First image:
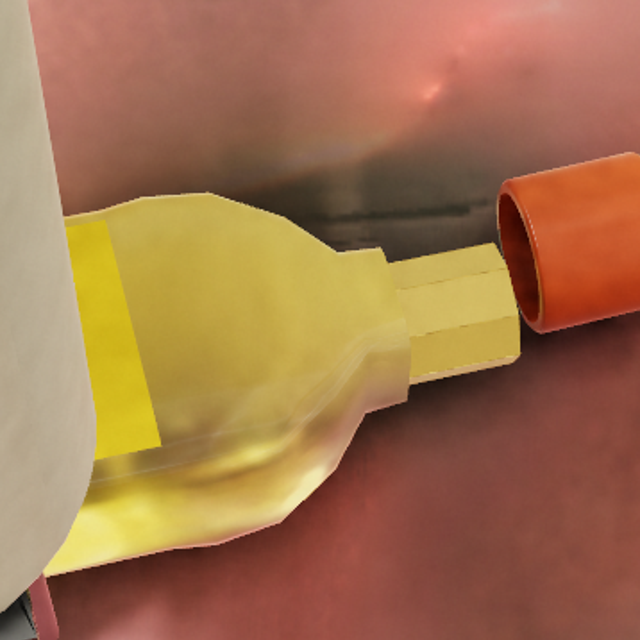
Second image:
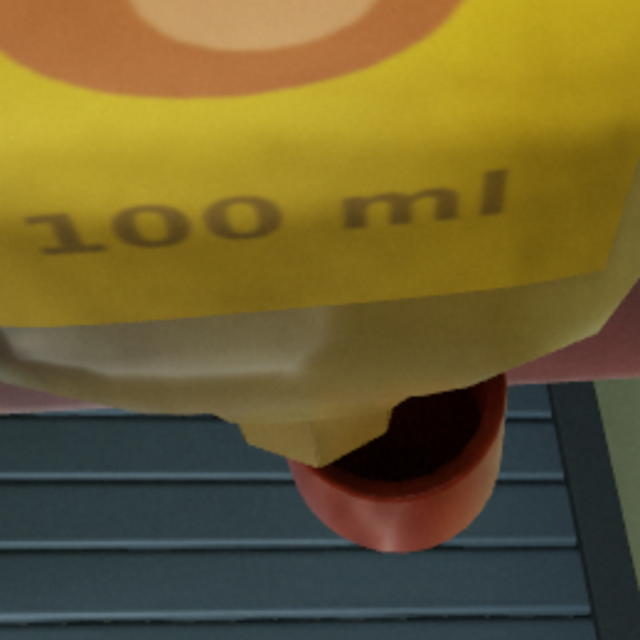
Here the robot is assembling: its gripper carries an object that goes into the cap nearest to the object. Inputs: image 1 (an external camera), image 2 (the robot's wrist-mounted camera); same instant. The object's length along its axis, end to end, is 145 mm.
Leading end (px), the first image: (503, 302)
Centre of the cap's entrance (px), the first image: (518, 258)
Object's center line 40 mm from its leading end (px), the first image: (192, 365)
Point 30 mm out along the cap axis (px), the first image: (292, 310)
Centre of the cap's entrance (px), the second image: (384, 374)
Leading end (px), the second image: (309, 367)
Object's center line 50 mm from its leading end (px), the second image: (260, 87)
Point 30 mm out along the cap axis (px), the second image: (369, 231)
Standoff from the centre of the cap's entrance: 4.1 mm
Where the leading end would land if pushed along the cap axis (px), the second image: (313, 383)
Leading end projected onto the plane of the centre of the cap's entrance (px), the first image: (533, 295)
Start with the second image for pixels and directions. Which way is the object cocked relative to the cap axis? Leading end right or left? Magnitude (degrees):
Left, 1°
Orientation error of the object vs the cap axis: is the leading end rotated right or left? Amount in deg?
Left, 1°
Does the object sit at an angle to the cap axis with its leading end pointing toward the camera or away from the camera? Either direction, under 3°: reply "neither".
neither
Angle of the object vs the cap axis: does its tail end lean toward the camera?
Yes
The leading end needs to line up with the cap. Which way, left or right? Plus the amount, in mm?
Right, 6.1 mm
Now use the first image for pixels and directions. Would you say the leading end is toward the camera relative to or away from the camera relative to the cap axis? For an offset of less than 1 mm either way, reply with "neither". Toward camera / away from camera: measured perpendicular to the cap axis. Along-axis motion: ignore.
Toward
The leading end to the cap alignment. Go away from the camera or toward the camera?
Away
